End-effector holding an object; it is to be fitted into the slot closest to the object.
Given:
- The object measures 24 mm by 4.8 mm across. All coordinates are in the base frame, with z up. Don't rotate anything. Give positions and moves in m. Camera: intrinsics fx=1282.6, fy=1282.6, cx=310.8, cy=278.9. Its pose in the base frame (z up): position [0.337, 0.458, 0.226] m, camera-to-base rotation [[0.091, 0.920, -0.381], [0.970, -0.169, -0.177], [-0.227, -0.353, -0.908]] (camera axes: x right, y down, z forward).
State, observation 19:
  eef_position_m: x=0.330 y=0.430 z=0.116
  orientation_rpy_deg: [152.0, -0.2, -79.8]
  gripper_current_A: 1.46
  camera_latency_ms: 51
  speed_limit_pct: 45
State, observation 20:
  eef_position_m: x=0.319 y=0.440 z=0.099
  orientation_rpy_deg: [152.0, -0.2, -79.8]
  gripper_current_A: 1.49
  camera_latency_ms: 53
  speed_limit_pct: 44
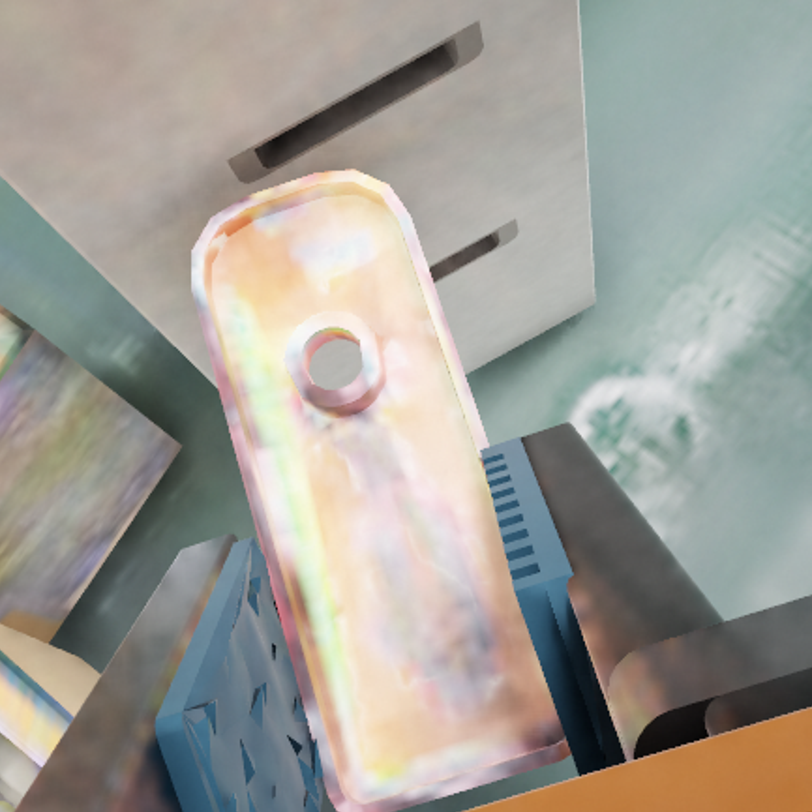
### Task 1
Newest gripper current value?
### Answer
1.49 A
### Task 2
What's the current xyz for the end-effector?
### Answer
x=0.319 y=0.440 z=0.099
